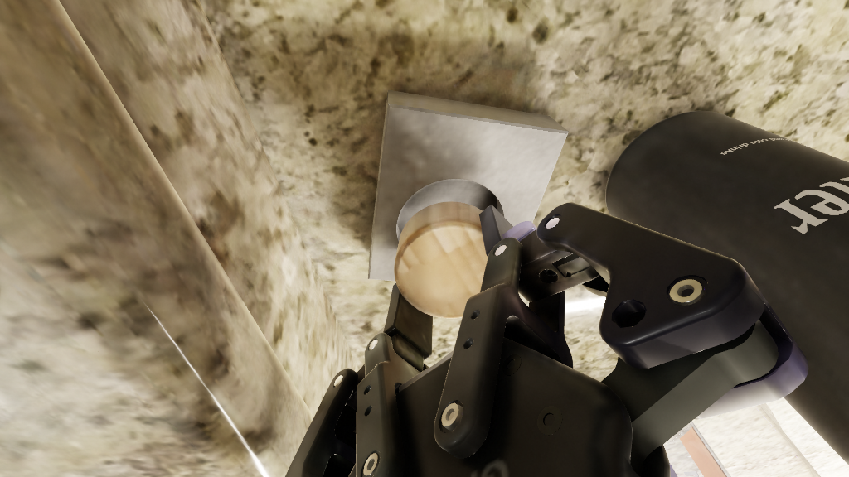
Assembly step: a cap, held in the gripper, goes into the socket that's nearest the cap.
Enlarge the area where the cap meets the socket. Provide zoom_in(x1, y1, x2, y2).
zoom_in(360, 140, 600, 380)
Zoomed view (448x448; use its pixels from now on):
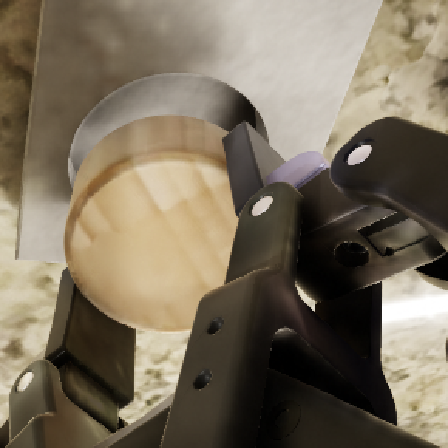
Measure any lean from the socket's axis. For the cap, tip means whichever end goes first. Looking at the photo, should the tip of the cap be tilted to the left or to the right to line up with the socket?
To the left.
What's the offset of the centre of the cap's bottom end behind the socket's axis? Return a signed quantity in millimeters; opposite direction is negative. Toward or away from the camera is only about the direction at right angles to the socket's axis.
4.6
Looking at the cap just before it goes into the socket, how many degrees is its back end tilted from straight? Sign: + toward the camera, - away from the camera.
+8°
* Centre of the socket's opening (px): [169, 164]
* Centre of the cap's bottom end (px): [168, 202]
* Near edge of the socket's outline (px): [147, 76]
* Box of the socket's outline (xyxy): [68, 73, 269, 242]
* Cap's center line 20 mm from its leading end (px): [170, 245]
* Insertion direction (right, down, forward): [-0.09, -0.57, 0.82]
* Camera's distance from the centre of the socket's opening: 18.2 cm
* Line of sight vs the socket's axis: 34°
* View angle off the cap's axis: 30°
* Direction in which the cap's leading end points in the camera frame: [0.04, -0.47, 0.88]
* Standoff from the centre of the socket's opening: 9.9 mm
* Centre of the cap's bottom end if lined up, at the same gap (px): [175, 186]
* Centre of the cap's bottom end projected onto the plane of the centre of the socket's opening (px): [162, 181]
